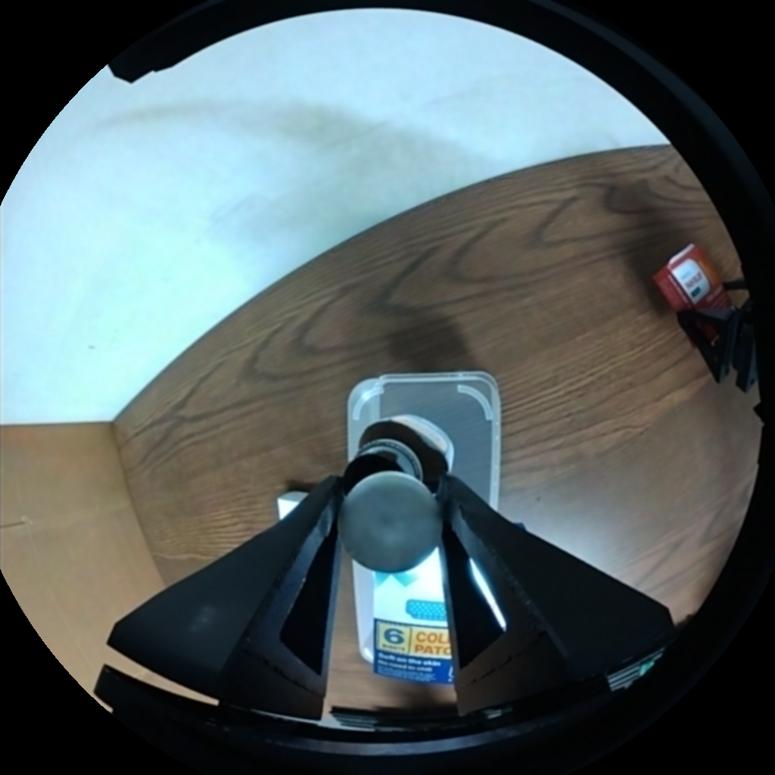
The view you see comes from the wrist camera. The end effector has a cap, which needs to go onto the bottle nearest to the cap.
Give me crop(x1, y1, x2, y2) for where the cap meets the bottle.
crop(270, 400, 490, 620)
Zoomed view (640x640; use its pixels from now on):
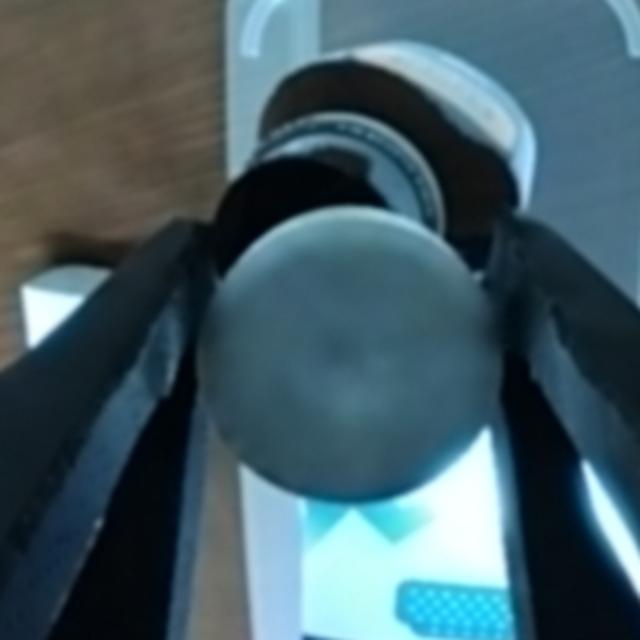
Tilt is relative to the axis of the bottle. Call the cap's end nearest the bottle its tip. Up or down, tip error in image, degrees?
Down 11°
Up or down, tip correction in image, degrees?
Up 11°
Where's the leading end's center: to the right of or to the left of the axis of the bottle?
right
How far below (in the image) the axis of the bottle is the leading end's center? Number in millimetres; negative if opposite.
7.0
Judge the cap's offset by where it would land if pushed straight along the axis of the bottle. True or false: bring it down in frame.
False
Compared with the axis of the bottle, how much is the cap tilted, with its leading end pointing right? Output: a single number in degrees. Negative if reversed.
-14
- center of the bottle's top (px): (300, 252)
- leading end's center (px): (350, 338)
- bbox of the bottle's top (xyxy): [206, 153, 400, 344]
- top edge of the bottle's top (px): (299, 152)
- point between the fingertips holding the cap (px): (348, 256)
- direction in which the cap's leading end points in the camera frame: [0.01, 0.23, 0.97]
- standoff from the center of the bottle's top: 9.0 mm
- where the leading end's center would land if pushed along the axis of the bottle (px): (369, 311)
